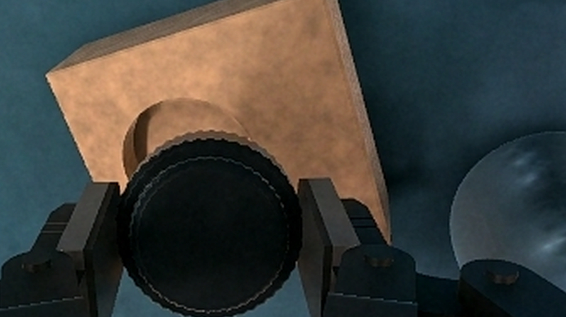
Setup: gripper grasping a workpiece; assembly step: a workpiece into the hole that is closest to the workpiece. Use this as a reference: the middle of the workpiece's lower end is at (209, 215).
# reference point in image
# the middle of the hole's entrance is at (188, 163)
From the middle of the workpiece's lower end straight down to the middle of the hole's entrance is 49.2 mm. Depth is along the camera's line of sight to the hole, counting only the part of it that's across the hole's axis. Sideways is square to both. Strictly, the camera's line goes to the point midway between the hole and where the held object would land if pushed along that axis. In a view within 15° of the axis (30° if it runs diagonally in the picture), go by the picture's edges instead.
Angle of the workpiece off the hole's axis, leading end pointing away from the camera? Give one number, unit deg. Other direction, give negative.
17.7
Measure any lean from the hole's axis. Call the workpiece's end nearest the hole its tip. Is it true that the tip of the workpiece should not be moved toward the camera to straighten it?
No
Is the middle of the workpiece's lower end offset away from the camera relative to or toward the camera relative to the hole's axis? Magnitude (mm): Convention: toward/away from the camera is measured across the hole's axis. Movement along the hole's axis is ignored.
toward, 15.3 mm
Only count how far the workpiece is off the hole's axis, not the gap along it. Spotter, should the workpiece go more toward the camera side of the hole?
No
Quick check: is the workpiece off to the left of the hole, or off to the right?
It's off to the right.
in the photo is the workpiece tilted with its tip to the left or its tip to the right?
left
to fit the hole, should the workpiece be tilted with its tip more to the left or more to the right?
right
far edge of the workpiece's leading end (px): (176, 291)
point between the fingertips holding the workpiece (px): (209, 228)
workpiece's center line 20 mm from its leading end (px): (209, 239)
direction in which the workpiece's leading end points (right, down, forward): [0.01, -0.24, 0.97]
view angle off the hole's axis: 27.6°
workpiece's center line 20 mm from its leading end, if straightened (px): (192, 260)
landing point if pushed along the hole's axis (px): (240, 137)
